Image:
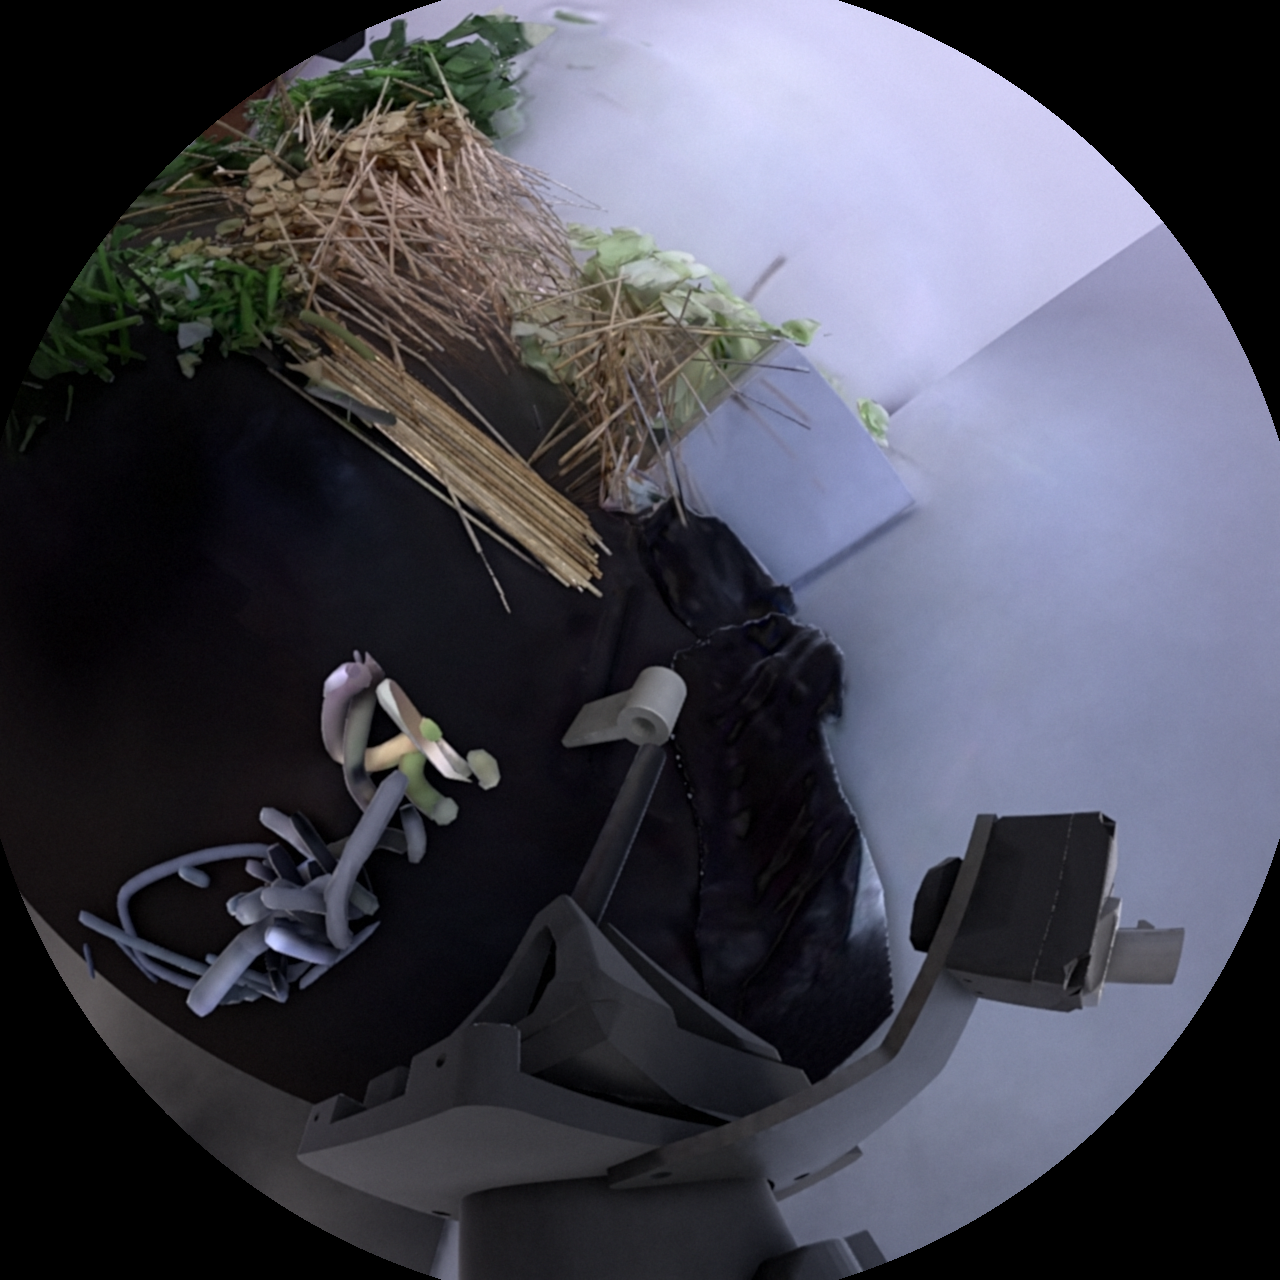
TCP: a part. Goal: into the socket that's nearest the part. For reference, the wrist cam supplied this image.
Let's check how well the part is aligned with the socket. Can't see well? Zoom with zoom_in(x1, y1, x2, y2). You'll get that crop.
zoom_in(580, 660, 750, 830)
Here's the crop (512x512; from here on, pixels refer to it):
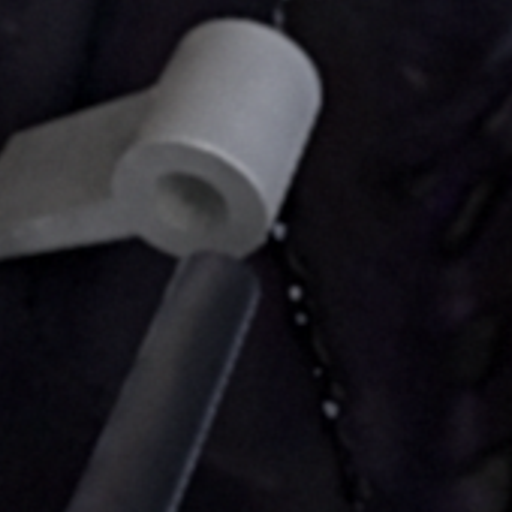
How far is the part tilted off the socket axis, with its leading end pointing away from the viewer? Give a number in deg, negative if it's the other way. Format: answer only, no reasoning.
0
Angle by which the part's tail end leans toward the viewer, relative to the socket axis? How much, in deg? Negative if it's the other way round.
0
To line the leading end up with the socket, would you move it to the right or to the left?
left
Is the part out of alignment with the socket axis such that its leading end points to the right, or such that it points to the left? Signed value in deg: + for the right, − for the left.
0
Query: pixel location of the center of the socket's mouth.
[188, 203]
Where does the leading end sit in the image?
[219, 279]
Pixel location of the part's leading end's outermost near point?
[231, 254]
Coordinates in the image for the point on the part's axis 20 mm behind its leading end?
[176, 381]
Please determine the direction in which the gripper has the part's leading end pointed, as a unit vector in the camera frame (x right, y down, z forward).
[0.31, -0.54, 0.78]
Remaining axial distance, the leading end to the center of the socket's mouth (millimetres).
11 mm
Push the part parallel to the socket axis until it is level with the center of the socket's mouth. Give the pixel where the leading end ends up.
[241, 226]
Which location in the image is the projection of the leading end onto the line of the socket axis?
[164, 255]
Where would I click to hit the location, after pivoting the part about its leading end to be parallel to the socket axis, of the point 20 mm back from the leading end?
[175, 380]
